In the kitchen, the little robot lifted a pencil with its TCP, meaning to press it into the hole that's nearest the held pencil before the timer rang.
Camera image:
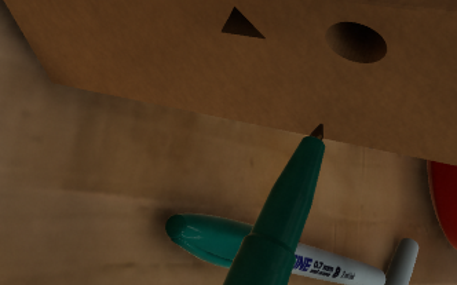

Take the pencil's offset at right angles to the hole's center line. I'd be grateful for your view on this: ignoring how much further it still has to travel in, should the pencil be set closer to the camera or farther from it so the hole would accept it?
closer
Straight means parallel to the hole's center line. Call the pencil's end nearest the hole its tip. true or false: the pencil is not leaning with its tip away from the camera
true
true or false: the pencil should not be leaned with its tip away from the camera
false
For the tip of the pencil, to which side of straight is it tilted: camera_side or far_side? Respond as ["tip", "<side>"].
["tip", "camera_side"]
